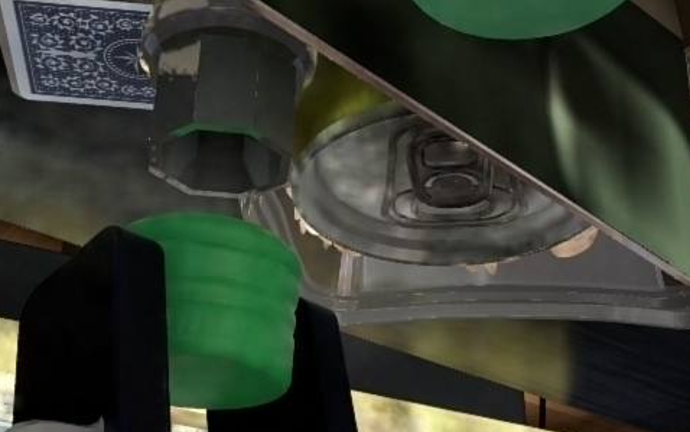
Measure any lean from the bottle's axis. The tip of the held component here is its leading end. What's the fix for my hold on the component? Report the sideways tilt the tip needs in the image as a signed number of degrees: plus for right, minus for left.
-2°

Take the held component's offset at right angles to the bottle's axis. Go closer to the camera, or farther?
Closer.

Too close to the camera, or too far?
Too far.

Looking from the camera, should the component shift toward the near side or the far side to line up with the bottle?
Near side

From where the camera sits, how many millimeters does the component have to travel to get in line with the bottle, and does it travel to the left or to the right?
0.8 mm, to the right

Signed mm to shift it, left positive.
-0.8 mm

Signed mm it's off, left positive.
0.8 mm

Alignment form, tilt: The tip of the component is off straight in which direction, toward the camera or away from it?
The tip is off straight by 2° toward the camera.
